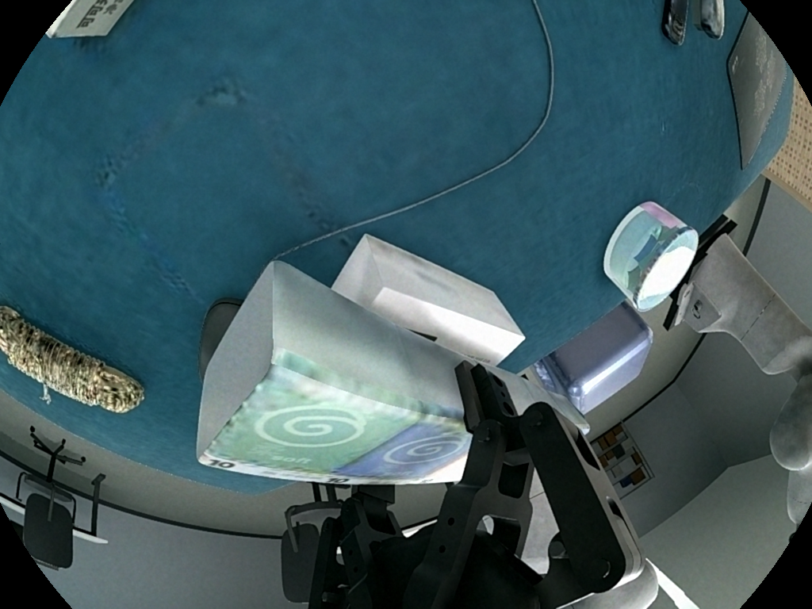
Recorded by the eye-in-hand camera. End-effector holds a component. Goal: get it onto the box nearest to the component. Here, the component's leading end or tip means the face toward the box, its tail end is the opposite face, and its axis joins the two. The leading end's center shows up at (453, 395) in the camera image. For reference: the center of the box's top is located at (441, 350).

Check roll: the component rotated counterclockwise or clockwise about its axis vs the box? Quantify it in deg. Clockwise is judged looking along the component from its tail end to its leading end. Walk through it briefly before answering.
Across its leading end, its midline runs from (415, 422) to (497, 361)
Matched to the box, that would run from (420, 423) to (493, 359)
So it's rolled about 9° clockwise
=> Clockwise, 9°
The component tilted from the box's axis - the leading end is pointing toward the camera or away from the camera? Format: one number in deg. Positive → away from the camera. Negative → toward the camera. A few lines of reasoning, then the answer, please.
If it were straight, the component would be seen about 64° from end-on
It's seen about 64° from end-on
Its tail end leans 64 - 64 = 0°
=> 0
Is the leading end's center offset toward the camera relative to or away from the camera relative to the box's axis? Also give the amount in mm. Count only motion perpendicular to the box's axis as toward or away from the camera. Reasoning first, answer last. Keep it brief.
Leading end at (453, 395), box at (441, 350)
Gap along the axis ≈ 26.6 mm
Pushed straight on, it lands at (439, 362)
Its miss has a component of 10.6 px away from the camera
Scale that way ≈ 0.82 px/mm
Offset = 10.6 / 0.82 = 12.9 mm
=> Away, 12.9 mm
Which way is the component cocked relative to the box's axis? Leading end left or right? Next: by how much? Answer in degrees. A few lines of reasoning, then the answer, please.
Leading end at (453, 395)
30 mm back along its center line: (471, 436)
If it were straight, that would be at (471, 436)
The difference has a component of 0.4 px left
At about 1.72 px/mm, that's 0.4 / 1.72 = 0.2 mm
Its tail end leans asin(0.2 / 30) = 0° that way
=> 0°
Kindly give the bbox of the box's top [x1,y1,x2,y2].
[330, 286, 526, 386]
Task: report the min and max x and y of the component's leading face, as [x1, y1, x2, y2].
[204, 251, 564, 433]
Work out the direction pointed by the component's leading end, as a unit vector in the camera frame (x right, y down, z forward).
[-0.26, -0.66, 0.70]
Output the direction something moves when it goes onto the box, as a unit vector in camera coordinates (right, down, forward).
[-0.27, -0.66, 0.70]
